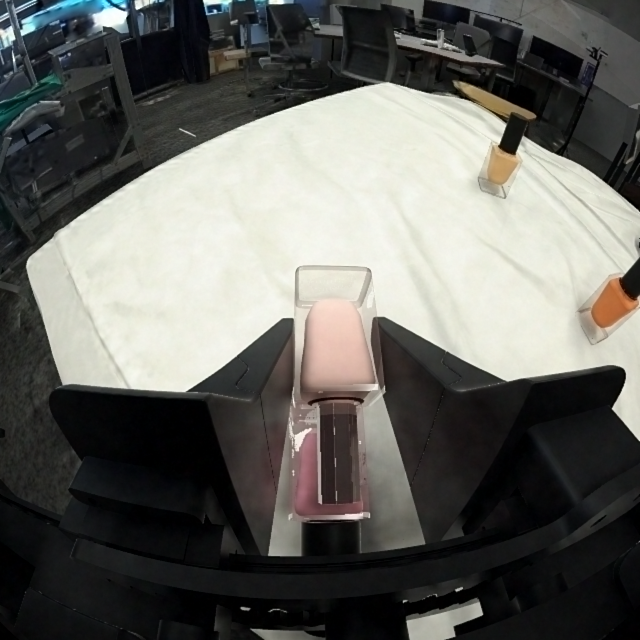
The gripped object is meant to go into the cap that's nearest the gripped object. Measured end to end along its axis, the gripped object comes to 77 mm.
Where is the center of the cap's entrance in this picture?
(330, 520)

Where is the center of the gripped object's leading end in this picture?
(339, 502)

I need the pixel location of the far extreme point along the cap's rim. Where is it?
(330, 519)

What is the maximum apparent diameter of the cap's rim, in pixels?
50 px

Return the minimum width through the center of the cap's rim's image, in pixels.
3 px

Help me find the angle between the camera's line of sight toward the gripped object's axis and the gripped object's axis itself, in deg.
83°

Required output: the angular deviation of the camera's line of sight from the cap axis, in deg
87°

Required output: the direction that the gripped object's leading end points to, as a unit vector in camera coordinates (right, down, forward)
[0.02, 0.90, -0.44]

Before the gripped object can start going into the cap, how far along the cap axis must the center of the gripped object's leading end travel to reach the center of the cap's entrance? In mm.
5.6 mm

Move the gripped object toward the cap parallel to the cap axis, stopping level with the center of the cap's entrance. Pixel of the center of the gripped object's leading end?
(339, 519)

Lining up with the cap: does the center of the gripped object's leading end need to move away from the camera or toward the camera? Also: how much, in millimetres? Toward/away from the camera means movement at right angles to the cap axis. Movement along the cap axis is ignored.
Can't tell exactly from this view: probably between 15.0 mm toward and 8.0 mm away. A closer look or another angle would help.

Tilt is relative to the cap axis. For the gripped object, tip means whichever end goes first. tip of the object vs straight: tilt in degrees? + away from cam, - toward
+7°

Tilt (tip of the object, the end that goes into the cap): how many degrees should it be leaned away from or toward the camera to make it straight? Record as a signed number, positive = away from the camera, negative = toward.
-7°
